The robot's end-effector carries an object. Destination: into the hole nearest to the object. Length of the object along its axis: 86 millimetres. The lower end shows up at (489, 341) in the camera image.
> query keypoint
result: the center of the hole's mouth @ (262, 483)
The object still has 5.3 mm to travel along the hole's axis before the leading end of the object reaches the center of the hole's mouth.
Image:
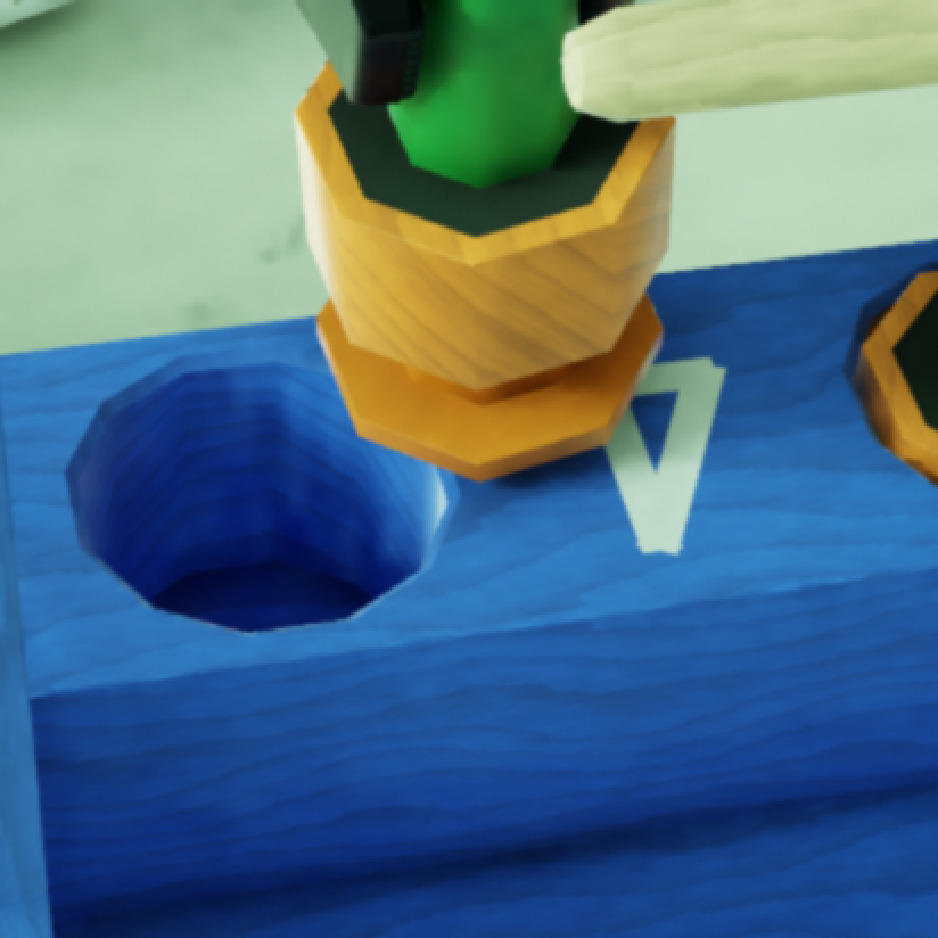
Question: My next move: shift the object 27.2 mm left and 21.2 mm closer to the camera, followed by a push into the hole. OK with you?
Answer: No. Swing the object's back end 4.3 deg right and 8.7 deg farther from the camera, pivoting on its lower end. Then make that move, and guide it straight in.
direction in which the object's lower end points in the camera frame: [0.05, 0.50, 0.87]
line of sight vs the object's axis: 37.3 deg
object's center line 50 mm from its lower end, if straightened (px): (517, 18)
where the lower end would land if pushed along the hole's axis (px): (486, 371)
